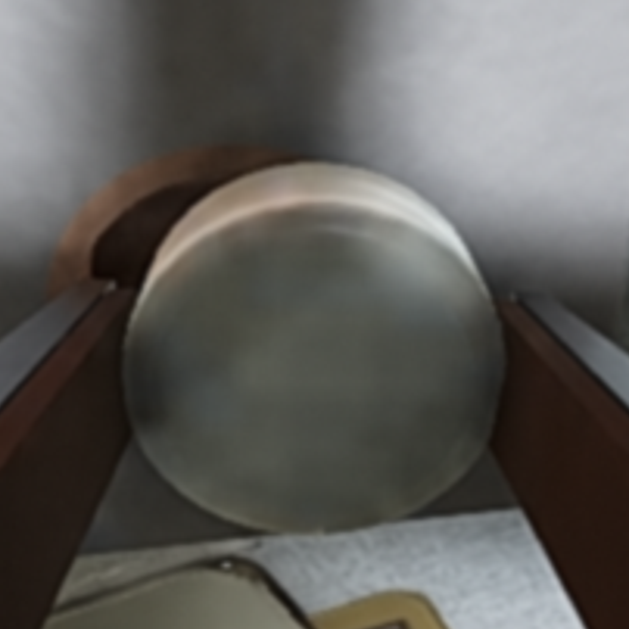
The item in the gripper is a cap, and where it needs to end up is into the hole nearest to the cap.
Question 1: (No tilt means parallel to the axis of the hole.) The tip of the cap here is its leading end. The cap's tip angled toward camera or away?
away
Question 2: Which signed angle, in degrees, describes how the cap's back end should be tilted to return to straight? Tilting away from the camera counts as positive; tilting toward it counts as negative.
+5°
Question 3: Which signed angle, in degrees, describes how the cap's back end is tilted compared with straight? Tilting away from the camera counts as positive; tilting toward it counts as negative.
-5°
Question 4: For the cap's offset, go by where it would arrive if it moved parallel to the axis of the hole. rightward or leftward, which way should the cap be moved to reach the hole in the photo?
leftward
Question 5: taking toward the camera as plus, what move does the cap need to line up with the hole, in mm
-3.5 mm
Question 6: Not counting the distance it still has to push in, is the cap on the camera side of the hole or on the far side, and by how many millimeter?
On the camera side, 3.5 mm.
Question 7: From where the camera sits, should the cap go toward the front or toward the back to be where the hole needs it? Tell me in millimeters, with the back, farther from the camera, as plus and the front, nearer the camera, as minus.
+3.5 mm
